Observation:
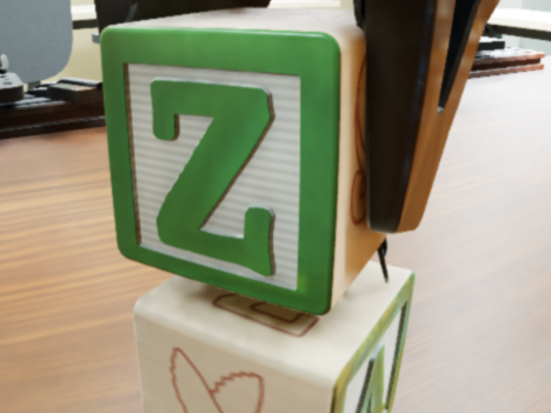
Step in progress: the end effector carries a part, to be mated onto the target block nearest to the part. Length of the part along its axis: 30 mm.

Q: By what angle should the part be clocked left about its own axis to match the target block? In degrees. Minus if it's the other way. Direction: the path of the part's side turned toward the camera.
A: 2
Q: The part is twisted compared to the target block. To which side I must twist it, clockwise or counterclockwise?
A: Clockwise
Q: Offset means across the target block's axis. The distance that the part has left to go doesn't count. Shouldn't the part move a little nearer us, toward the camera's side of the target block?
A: Yes
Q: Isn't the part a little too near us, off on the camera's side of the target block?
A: No
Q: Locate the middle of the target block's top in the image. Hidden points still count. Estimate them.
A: (282, 286)
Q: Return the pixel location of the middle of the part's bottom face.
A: (270, 239)
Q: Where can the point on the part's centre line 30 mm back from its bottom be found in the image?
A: (269, 19)
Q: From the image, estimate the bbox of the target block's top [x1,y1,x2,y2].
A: [129, 226, 418, 379]
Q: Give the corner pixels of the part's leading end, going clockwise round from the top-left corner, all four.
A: (116, 257), (234, 186), (405, 218), (329, 322)
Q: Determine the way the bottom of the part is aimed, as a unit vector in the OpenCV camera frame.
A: [0.04, 0.97, 0.24]
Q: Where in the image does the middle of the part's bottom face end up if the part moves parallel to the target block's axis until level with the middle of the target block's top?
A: (269, 280)
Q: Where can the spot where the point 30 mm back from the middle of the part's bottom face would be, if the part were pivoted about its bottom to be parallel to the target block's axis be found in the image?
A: (272, 19)
